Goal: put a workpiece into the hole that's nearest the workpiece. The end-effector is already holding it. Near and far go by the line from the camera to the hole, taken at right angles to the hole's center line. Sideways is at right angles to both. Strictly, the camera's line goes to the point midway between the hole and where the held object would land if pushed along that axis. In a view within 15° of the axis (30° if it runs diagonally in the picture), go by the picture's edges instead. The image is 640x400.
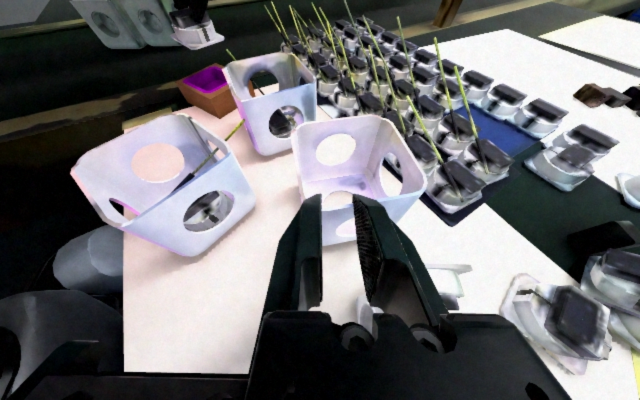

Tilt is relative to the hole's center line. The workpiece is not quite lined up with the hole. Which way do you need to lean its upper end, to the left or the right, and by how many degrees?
To the left, 2.7°

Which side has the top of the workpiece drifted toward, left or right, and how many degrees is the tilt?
Right, 2.7°

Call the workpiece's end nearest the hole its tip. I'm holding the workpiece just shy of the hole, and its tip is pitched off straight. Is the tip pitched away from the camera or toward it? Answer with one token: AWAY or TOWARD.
AWAY

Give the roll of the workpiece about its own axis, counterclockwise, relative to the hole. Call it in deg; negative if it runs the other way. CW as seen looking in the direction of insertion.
-3.5

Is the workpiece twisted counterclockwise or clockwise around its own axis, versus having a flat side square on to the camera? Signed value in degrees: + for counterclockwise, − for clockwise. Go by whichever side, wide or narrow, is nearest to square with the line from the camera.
25.2

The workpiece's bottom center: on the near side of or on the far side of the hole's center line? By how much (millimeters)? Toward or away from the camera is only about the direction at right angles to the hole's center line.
Unclear from this view: somewhere between 7.0 mm to the near side and 6.0 mm to the far side. I'd look again from closer, or from another side.

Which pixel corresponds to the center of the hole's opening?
(210,78)

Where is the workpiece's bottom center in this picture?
(198,39)

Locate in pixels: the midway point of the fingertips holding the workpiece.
(186,18)

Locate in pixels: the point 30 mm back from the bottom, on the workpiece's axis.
(185,6)

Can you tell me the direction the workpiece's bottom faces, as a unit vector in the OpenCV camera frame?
[-0.07, 0.50, 0.87]

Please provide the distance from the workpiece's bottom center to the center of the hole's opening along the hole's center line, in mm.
44.0 mm

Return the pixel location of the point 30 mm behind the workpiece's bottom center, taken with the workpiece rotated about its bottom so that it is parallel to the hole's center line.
(184,6)

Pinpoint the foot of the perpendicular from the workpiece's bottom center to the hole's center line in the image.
(193,41)

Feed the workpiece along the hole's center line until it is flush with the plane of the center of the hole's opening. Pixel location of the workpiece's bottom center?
(215,76)
